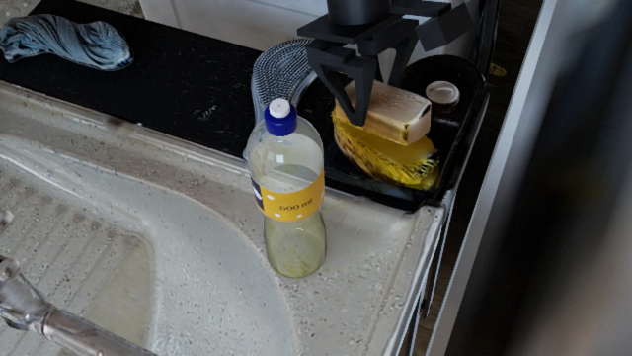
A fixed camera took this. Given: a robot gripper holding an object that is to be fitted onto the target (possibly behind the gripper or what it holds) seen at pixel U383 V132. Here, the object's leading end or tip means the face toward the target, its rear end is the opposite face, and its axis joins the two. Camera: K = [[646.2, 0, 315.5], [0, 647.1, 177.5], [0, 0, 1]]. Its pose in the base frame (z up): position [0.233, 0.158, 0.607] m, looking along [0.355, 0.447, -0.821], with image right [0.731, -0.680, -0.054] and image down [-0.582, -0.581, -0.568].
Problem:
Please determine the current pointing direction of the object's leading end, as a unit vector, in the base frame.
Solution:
[-0.22, -0.23, -0.95]

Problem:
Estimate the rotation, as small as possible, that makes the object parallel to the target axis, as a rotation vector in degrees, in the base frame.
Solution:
[13, -13, 0]

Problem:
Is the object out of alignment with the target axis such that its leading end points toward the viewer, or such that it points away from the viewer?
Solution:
toward

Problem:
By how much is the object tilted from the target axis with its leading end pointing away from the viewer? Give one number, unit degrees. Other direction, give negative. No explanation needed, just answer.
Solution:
-18
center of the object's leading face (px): [384, 122]
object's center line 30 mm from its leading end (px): [384, 95]
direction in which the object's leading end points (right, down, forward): [0.04, 0.80, 0.60]
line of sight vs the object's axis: 58°
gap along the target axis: 16.8 mm
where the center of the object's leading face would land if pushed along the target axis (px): [383, 133]
